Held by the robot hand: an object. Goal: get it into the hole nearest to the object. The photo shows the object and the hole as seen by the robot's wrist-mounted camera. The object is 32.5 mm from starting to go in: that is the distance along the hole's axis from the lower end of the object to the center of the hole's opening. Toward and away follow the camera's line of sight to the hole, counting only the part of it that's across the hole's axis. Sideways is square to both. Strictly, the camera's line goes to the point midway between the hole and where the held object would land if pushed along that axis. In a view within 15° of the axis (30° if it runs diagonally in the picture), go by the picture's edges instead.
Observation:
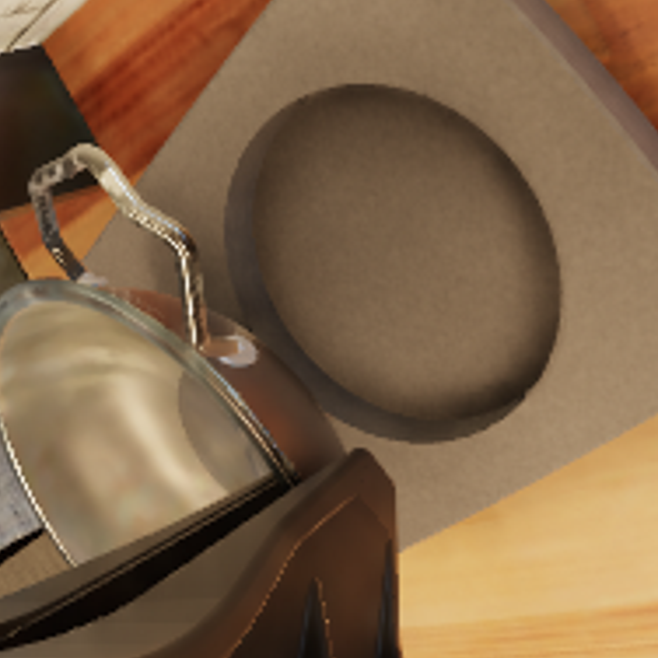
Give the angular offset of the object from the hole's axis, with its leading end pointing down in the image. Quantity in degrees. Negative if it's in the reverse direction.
0

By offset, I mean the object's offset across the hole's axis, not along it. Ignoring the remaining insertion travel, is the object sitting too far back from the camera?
Yes.

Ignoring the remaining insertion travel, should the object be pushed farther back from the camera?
No.

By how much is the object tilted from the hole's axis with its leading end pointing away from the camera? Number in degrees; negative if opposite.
-10

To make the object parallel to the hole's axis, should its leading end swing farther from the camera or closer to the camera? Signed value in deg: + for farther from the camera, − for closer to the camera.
10

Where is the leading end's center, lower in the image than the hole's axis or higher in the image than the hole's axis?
Lower

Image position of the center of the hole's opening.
(378, 273)

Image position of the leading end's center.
(246, 438)

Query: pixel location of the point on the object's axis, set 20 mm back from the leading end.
(177, 492)

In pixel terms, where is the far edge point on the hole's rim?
(269, 359)

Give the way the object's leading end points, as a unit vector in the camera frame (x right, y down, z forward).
[0.71, -0.53, 0.47]

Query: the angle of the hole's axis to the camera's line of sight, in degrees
34

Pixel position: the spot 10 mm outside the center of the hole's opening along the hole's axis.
(355, 289)

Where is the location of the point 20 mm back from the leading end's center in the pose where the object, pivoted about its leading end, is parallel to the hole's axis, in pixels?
(185, 487)

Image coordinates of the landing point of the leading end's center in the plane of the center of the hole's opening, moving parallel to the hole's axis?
(327, 374)
